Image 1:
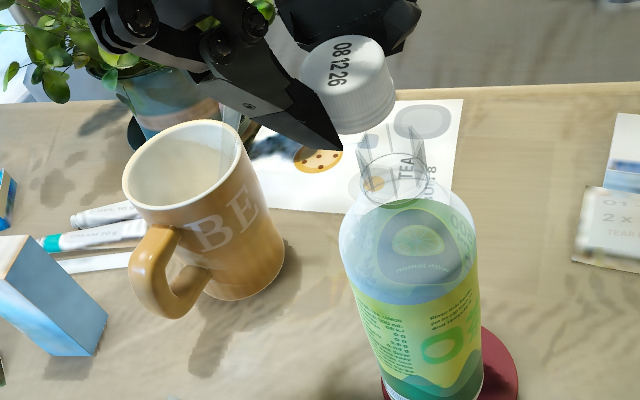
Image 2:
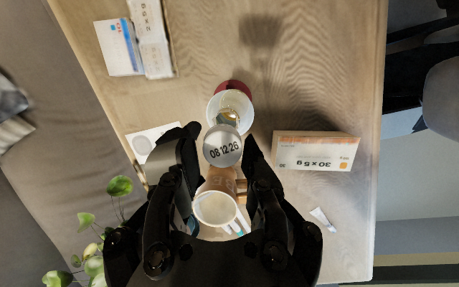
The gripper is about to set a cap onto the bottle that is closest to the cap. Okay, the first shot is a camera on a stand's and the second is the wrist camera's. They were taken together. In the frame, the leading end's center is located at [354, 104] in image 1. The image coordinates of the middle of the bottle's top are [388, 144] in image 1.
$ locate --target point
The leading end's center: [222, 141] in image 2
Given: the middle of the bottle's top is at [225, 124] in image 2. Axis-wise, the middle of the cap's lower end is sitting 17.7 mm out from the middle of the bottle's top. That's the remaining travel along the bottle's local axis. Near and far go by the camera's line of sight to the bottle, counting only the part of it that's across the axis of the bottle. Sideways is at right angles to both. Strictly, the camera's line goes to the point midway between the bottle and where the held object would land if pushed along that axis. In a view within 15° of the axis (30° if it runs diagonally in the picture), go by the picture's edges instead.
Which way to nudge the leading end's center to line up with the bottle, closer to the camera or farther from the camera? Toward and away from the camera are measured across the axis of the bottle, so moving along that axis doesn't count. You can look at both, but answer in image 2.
closer
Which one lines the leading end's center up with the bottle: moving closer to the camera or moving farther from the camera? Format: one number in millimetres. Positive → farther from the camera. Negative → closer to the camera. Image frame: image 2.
-11
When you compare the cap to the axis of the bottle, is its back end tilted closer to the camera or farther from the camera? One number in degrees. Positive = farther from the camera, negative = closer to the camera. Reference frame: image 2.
-3
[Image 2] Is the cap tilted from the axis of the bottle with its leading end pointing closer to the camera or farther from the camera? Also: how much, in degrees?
farther, 3°
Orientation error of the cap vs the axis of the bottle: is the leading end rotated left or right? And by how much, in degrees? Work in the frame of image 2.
left, 6°
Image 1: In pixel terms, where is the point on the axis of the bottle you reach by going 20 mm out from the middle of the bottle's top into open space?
[380, 104]
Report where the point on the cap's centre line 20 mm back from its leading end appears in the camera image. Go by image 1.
[341, 63]
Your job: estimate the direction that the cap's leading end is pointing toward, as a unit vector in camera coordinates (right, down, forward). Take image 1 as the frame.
[0.28, 0.57, 0.77]
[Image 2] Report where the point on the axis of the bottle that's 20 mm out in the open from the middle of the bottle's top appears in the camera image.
[222, 129]
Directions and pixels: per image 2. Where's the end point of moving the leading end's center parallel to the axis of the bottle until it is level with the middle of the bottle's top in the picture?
[224, 135]
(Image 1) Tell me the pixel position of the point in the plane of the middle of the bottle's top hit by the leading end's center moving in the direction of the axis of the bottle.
[362, 139]
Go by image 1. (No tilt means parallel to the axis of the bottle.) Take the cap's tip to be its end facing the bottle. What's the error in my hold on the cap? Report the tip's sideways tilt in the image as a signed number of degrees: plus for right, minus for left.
3°
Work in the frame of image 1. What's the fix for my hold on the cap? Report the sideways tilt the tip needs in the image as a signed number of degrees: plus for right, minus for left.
-3°
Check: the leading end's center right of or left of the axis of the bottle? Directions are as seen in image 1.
left
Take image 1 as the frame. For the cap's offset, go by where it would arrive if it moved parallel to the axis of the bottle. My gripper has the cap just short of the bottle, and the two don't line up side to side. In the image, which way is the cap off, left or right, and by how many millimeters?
Left, 10 mm
